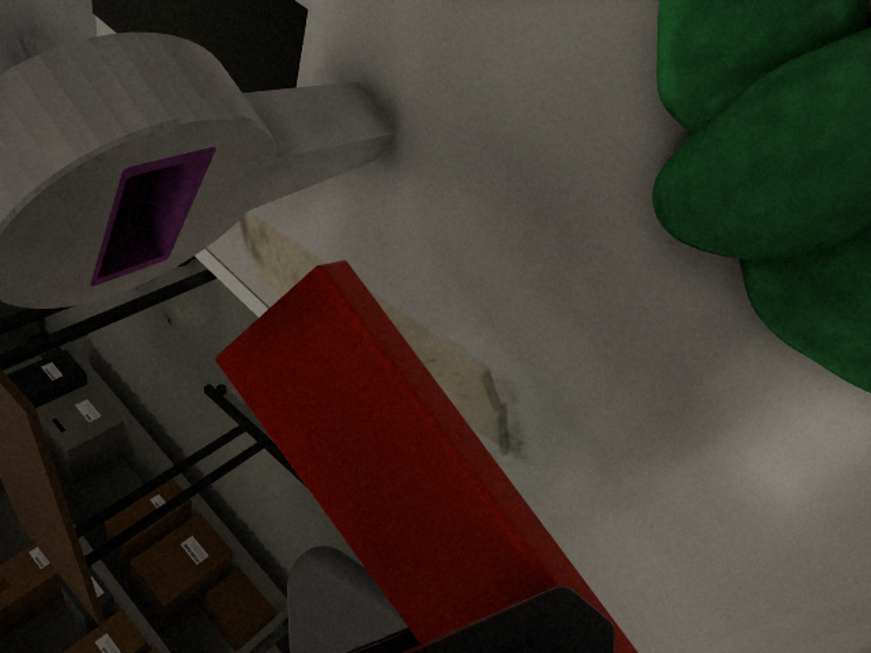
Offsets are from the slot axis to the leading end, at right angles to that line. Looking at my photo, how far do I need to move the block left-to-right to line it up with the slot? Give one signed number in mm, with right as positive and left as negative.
-10 mm

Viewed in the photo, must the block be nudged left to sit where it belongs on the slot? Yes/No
Yes
